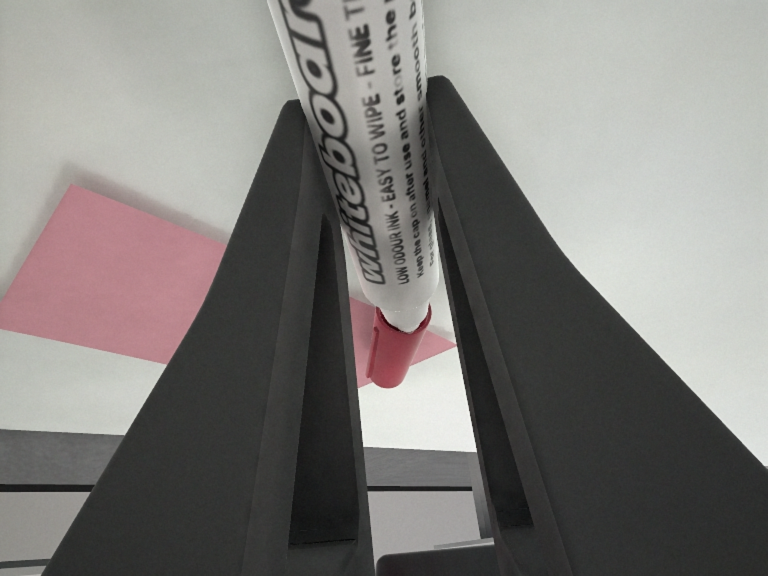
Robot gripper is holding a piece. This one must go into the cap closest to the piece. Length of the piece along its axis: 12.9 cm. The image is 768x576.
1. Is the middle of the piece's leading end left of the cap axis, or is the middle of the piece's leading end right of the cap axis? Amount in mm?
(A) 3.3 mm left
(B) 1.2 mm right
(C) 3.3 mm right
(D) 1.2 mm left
C

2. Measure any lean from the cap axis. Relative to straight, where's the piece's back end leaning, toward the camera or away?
It's leaning toward the camera.

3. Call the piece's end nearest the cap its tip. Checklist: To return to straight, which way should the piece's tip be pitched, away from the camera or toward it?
The tip should be pitched 4.0° toward the camera.

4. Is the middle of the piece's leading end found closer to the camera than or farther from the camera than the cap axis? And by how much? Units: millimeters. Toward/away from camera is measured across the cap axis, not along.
8.8 mm closer

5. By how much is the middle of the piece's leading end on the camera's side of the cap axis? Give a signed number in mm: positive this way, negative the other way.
8.8

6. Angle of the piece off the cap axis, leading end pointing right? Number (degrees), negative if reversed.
13.0

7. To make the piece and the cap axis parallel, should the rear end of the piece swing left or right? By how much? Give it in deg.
13.0° right

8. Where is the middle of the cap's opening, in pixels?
(404,309)

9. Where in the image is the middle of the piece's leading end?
(410,332)

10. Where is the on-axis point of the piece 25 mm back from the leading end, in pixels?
(399,278)

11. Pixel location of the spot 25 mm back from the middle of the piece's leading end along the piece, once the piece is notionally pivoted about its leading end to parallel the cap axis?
(428,278)

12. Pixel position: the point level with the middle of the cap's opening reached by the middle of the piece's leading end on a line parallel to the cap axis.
(407,340)

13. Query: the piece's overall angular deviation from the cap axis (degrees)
13.6
